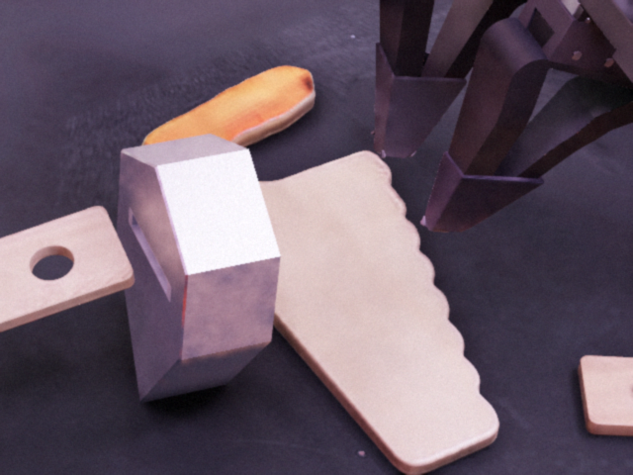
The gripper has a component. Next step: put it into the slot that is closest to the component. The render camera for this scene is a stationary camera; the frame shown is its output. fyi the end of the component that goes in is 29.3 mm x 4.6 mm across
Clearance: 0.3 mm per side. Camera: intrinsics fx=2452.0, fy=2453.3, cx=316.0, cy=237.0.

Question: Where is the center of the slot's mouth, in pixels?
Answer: (149, 253)
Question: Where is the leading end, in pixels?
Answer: (120, 243)
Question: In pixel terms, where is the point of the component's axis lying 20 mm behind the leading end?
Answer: (53, 266)
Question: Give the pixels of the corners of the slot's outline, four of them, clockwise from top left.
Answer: (132, 213), (167, 281), (166, 295), (131, 227)
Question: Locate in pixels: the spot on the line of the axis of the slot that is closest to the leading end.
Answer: (129, 257)
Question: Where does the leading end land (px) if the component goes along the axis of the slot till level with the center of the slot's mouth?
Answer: (140, 239)
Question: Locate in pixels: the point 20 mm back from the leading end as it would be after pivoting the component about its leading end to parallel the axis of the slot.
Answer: (52, 256)
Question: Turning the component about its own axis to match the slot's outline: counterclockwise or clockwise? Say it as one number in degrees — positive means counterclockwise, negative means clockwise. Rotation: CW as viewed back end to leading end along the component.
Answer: 5
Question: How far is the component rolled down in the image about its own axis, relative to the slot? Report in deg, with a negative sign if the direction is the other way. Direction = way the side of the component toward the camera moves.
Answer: 5
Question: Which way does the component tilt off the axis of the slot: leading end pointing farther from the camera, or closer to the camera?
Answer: Closer
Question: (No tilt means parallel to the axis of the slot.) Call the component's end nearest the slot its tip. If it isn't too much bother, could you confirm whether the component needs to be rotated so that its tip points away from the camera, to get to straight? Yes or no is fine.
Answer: Yes
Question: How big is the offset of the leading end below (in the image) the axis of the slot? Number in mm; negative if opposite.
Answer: -4.4
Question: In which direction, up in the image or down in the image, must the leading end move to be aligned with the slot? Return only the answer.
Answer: Down
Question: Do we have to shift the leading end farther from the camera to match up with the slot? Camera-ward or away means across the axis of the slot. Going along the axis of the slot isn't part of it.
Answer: No
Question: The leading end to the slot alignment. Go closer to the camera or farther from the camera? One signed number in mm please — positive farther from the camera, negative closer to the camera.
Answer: -6.0
